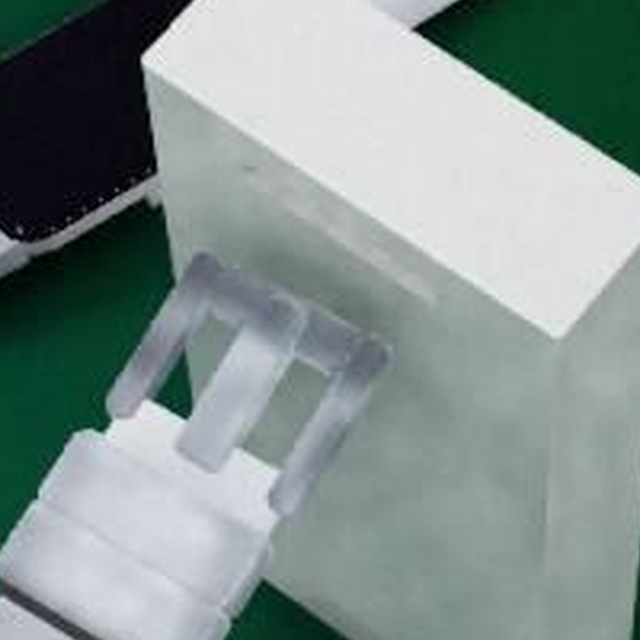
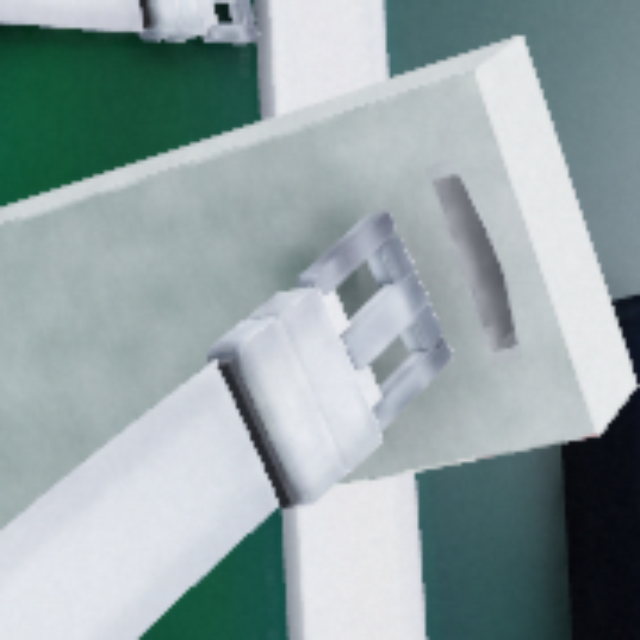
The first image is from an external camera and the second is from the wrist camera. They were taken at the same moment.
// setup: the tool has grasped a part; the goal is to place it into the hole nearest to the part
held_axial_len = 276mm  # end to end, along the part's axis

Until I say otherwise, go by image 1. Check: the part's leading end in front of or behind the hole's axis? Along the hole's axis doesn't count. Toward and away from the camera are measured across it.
behind
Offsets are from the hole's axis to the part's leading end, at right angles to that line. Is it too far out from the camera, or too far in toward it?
Too far out from the camera, 6 mm.
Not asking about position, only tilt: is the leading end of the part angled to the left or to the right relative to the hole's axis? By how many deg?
left, 8°
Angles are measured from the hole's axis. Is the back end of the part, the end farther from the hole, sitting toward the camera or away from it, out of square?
Away from it
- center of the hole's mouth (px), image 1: [335, 228]
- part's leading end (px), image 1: [301, 294]
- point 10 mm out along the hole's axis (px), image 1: [264, 308]
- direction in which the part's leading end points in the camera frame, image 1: [0.54, -0.81, 0.22]
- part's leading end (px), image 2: [419, 284]
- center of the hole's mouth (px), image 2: [480, 262]
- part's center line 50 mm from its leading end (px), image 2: [173, 493]
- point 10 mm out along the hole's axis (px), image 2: [450, 291]
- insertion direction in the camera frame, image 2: [0.49, -0.44, 0.76]
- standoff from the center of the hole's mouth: 5 mm
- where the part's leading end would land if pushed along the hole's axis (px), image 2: [433, 271]
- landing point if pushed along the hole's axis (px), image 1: [333, 258]
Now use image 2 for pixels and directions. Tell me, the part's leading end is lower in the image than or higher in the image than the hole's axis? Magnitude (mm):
lower, 2 mm
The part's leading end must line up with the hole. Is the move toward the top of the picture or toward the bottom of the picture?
up
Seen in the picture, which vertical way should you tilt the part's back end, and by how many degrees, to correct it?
Up, 9°
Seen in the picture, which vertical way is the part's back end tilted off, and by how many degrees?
Down, 9°
